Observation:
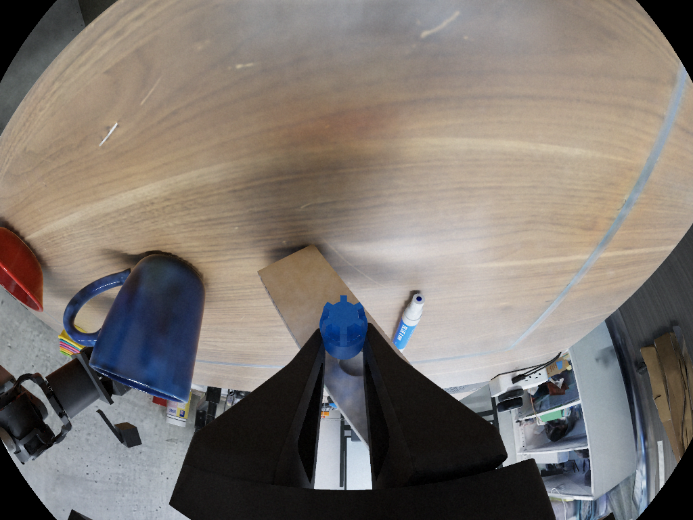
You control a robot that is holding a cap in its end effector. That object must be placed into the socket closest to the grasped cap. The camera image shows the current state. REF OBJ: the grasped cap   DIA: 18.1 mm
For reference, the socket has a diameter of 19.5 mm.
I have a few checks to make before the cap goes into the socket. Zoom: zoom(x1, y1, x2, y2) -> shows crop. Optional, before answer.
zoom(290, 270, 420, 400)
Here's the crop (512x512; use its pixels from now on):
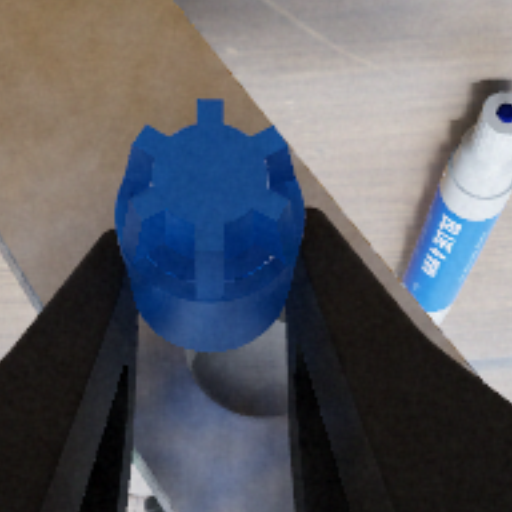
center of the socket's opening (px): (261, 344)
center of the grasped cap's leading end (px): (210, 277)
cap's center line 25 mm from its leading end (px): (209, 188)
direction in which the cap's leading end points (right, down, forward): [-0.01, 0.59, 0.81]
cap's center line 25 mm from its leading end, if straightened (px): (206, 176)
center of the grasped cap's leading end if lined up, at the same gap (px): (266, 290)
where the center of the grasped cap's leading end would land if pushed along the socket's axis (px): (212, 333)

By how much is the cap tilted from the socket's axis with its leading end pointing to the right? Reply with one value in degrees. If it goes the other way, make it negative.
-1

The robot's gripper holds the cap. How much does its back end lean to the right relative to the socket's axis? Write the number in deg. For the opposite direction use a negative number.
1

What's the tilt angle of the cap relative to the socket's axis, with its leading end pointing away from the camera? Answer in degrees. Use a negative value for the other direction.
3

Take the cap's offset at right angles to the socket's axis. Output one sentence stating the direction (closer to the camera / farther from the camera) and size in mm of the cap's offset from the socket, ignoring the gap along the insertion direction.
The cap is 1 mm farther from the camera.

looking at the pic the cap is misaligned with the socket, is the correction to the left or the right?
to the right

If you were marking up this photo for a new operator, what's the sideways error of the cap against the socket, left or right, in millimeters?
Left, 6 mm
